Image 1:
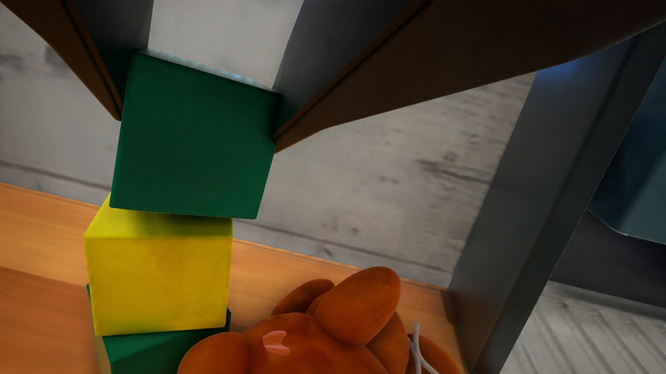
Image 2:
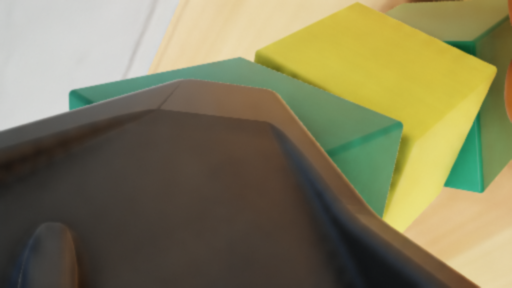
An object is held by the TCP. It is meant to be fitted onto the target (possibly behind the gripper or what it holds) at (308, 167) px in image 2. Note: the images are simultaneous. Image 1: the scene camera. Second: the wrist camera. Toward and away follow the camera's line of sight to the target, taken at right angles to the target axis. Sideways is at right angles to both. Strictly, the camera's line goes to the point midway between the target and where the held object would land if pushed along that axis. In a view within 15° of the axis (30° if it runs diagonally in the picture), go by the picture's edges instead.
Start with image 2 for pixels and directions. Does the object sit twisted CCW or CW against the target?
It sits twisted 11° CCW.

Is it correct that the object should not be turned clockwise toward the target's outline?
No

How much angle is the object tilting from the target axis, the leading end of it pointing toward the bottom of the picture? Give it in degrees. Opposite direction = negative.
10

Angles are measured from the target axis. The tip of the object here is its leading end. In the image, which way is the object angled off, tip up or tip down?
Tip down

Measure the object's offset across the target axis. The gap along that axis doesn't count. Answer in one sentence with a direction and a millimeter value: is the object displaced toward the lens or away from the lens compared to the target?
It is displaced 3.3 mm toward the lens.

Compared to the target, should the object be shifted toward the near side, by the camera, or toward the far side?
Toward the far side, 3.3 mm.
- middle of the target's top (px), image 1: (171, 203)
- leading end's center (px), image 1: (182, 188)
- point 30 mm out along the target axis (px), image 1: (171, 81)
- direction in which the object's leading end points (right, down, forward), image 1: [-0.30, 0.92, 0.26]
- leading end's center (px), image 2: (300, 176)
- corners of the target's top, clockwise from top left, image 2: (253, 48), (415, 140), (360, 279), (232, 186)
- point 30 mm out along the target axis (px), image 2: (166, 273)
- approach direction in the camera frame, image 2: [0.65, -0.42, 0.63]
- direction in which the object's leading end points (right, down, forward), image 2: [0.70, -0.24, 0.67]
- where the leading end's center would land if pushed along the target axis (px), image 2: (321, 160)
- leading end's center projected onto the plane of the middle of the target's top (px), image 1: (182, 207)

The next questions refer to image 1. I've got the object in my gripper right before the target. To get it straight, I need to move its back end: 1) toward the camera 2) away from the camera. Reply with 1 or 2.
1

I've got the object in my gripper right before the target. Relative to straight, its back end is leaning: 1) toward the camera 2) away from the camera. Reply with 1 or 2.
2
